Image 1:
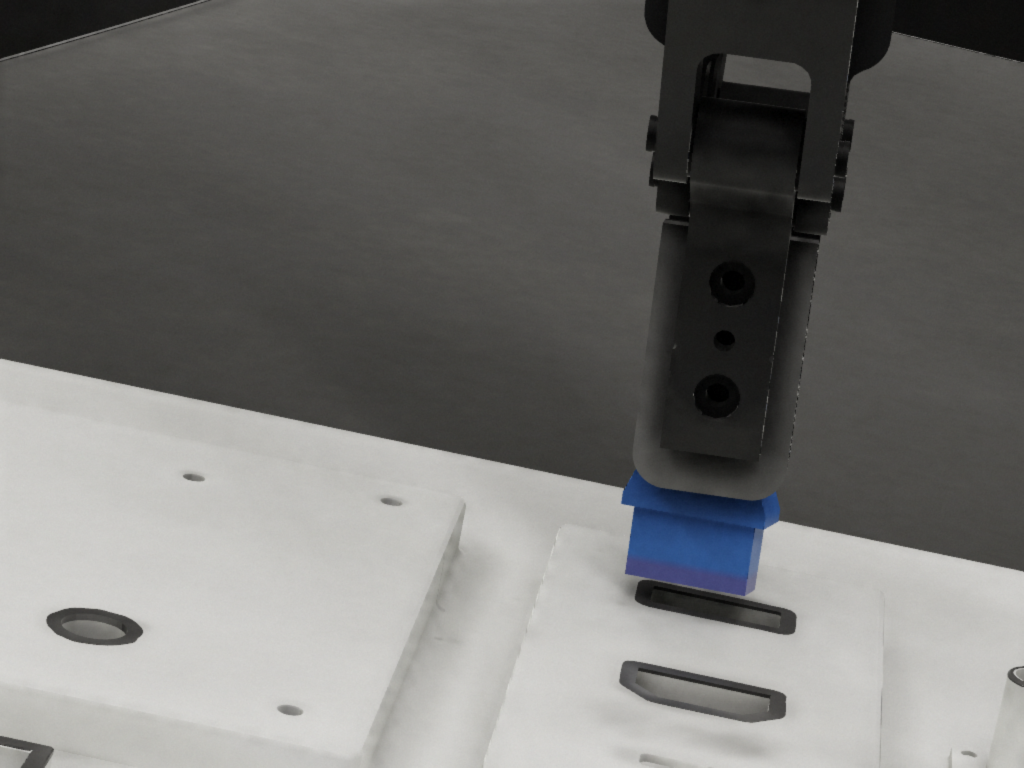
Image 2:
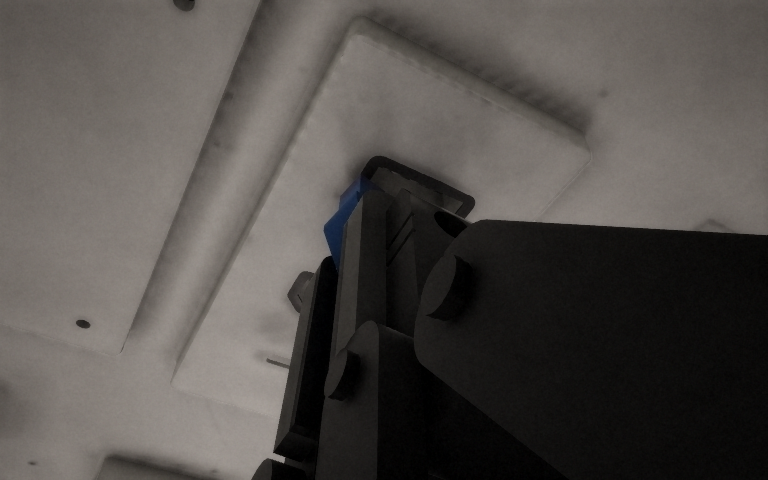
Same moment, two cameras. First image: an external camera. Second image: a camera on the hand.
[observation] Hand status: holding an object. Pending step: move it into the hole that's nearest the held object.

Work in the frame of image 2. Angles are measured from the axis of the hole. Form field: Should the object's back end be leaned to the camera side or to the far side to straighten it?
The back end should be leaned 9° to the far side.
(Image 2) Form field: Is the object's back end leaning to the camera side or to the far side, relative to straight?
The back end leans 9° to the camera side.
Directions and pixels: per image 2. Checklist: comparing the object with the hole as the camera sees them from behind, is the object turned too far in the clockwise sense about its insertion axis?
Yes
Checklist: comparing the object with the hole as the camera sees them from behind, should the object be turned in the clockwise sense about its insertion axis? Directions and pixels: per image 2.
No
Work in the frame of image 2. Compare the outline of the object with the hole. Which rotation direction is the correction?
Counterclockwise
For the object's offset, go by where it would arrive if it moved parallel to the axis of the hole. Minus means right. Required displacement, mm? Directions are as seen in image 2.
-5 mm
